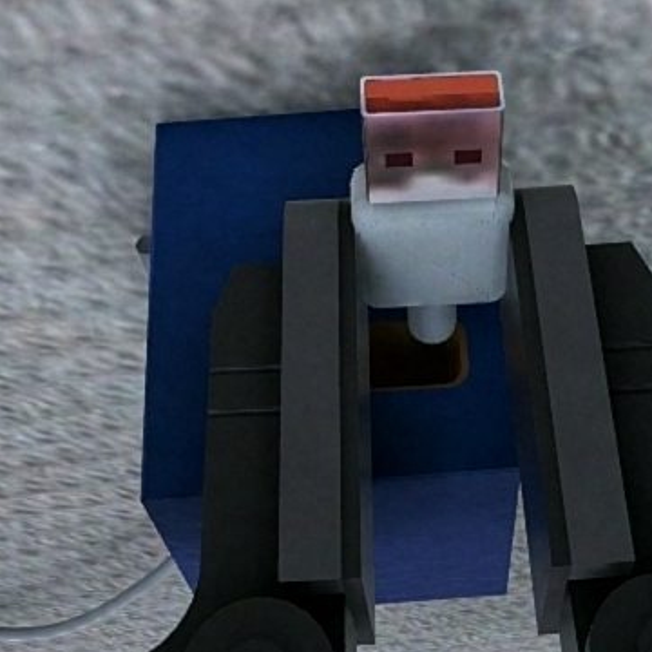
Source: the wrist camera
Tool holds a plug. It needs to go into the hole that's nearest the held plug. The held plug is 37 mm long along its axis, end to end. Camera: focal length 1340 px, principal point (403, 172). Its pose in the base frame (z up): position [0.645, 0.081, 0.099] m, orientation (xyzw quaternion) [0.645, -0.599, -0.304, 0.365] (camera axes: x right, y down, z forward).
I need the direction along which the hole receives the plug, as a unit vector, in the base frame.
[-0.99, -0.13, 0.00]
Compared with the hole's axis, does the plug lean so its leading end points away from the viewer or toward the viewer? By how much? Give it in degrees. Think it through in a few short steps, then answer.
If it were straight, the plug would be seen about 27° from end-on
It's seen about 32° from end-on
Its tail end leans 32 - 27 = 5° away from the viewer, so its leading end points toward the viewer
=> Toward, 5 deg
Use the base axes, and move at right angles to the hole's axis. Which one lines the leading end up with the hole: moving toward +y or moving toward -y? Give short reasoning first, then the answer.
Move to the right ≈ -4.8 mm, along [0.13, -0.99, 0.00]
Move away from the viewer ≈ 0.3 mm, along [0.00, 0.00, -1.00]
y: -4.8 × -0.99 + 0.3 × 0.0 = 4.8 mm
=> +y
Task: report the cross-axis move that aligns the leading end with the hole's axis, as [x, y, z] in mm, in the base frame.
[-0.6, 4.8, -0.3]
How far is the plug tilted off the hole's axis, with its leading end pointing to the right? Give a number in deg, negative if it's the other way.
-1
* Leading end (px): (431, 325)
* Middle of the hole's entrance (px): (389, 355)
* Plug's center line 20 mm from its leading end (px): (431, 212)
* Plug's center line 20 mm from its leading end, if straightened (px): (429, 228)
